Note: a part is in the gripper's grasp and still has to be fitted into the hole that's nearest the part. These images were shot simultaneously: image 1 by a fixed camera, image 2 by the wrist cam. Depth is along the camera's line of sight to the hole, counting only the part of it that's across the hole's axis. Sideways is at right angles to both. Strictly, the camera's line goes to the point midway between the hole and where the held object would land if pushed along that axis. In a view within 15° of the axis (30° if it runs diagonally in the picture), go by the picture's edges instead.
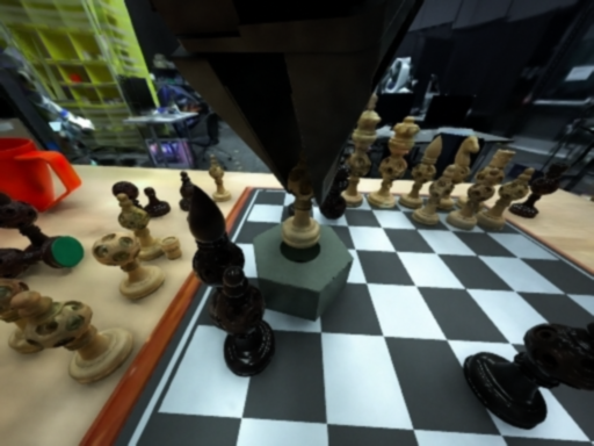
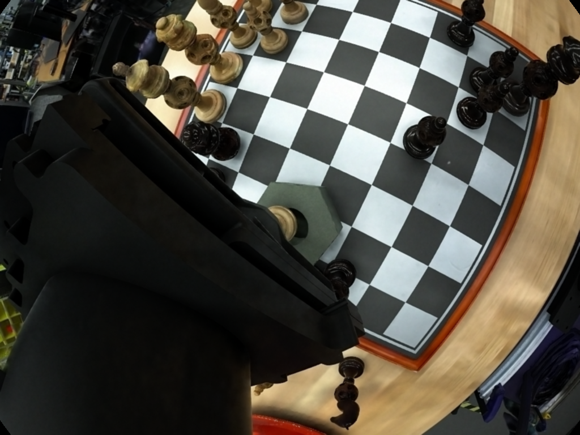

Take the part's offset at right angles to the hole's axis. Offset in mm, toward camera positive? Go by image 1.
-6.8 mm

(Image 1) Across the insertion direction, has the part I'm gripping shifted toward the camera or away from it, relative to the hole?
It has shifted away from the camera.

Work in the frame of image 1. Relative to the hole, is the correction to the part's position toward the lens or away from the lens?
Toward the lens
